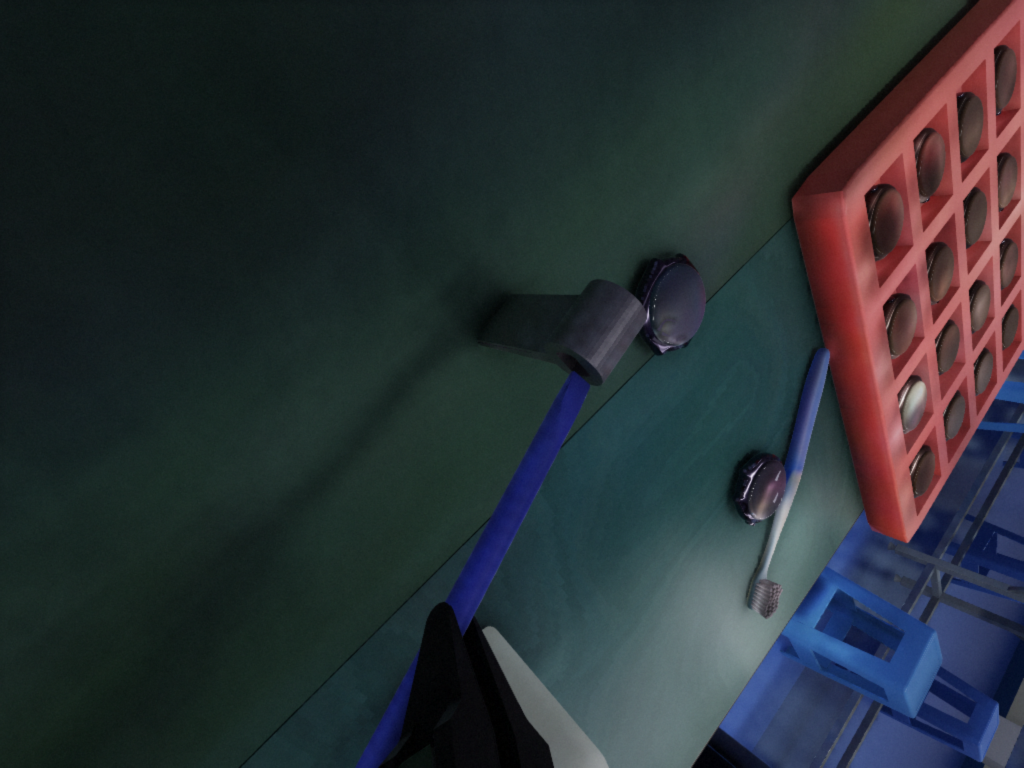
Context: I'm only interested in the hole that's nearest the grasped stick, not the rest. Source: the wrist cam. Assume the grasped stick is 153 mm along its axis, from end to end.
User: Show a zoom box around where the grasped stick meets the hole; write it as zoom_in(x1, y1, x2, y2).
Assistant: zoom_in(490, 330, 630, 470)
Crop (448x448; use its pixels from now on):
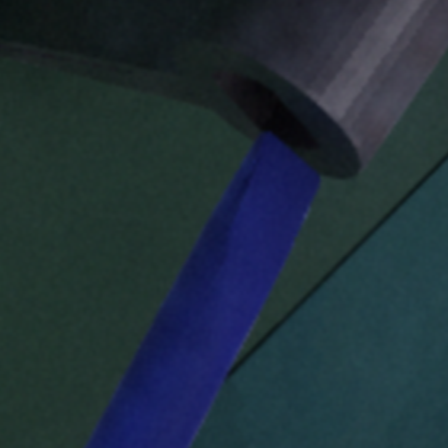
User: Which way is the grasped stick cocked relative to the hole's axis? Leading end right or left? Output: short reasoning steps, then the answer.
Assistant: Leading end at (293, 153)
30 mm back along its center line: (149, 424)
If it were straight, that would be at (114, 408)
The difference has a component of 36.8 px right
At about 11.0 px/mm, that's 36.8 / 11.0 = 3.3 mm
Its tail end leans asin(3.3 / 30) = 6° that way, so its leading end points left
Final answer: left
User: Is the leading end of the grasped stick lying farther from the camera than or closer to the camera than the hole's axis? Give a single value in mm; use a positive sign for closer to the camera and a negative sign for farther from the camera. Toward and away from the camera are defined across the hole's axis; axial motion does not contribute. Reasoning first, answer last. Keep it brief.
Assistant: Leading end at (293, 153), hole at (265, 110)
Gap along the axis ≈ 2.9 mm
Pushed straight in, it lands at (309, 130)
Its miss has a component of 8.9 px closer to the camera
Scale that way ≈ 3.22 px/mm
Offset = 8.9 / 3.22 = 2.8 mm
Final answer: 2.8
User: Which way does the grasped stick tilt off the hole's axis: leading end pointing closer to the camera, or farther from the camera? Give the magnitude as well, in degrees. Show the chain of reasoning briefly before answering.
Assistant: If it were straight, the grasped stick would be seen about 73° from end-on
It's seen about 67° from end-on
Its tail end leans 73 - 67 = 6° closer to the camera, so its leading end points farther from the camera
Final answer: farther, 6°
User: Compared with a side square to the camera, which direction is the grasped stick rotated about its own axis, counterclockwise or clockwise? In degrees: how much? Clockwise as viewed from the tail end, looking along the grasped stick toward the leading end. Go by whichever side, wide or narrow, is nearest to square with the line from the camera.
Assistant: clockwise, 33°
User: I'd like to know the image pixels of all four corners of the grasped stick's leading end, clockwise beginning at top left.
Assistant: (260, 128), (268, 127), (325, 177), (316, 178)
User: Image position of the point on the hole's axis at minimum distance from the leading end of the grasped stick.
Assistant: (249, 133)
